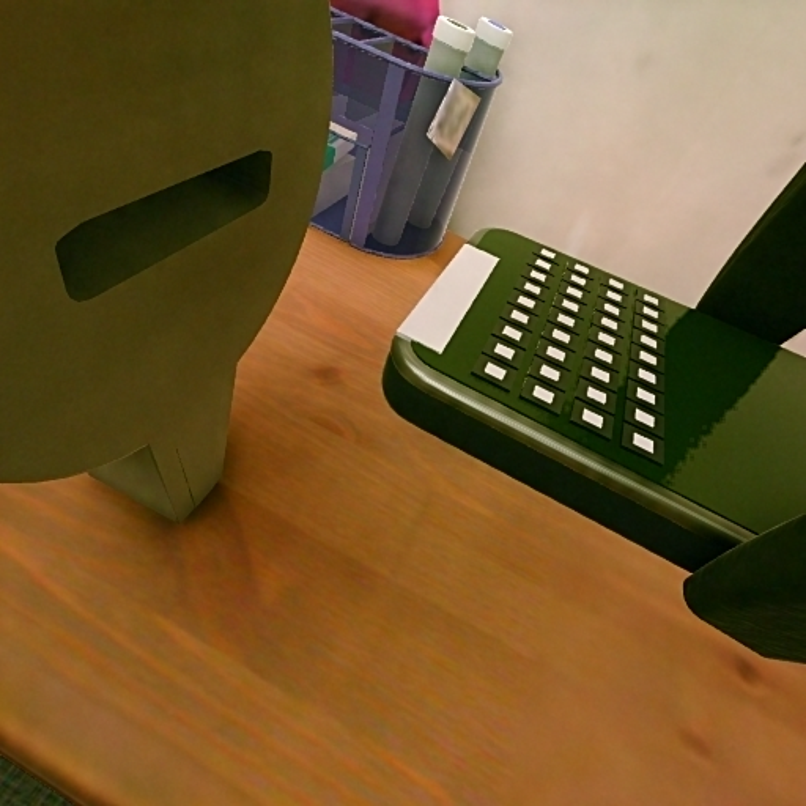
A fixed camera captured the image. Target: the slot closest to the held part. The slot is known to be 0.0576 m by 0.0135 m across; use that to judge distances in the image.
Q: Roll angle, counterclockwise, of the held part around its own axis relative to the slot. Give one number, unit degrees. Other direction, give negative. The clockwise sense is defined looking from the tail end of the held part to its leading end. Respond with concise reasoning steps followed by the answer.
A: Across its leading end, its midline runs from (423, 317) to (441, 266)
Matched to the slot, that would run from (422, 317) to (441, 266)
So it's rolled about 1° counterclockwise
Answer: 1
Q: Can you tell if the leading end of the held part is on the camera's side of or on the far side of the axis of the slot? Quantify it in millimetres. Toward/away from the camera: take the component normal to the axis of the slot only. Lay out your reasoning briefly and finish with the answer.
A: Leading end at (431, 293), slot at (189, 213)
Gap along the axis ≈ 50.3 mm
Pushed straight in, it lands at (192, 179)
Its miss has a component of 8.1 px towards the camera
Scale that way ≈ 3.38 px/mm
Offset = 8.1 / 3.38 = 2.4 mm
Answer: Camera's side, 2.4 mm
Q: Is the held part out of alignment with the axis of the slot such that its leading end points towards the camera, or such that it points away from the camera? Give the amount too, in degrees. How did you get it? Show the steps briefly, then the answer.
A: Leading end at (431, 293)
50 mm back along its center line: (693, 414)
If it were straight, that would be at (689, 415)
The difference has a component of 3.1 px towards the camera
At about 2.78 px/mm, that's 3.1 / 2.78 = 1.1 mm
Its tail end leans asin(1.1 / 50) = 1° that way, so its leading end points away from the camera
Answer: Away, 1 degree
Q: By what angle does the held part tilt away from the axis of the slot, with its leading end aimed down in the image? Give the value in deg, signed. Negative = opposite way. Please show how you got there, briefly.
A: Leading end at (431, 293)
50 mm back along its center line: (693, 414)
If it were straight, that would be at (689, 415)
The difference has a component of 2.4 px up in the image
At about 5.98 px/mm, that's 2.4 / 5.98 = 0.4 mm
Its tail end leans asin(0.4 / 50) = 0° that way
Answer: 0
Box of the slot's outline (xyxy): [55, 150, 271, 301]
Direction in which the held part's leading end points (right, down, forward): [-0.89, -0.44, 0.09]
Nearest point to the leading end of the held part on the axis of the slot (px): (418, 324)
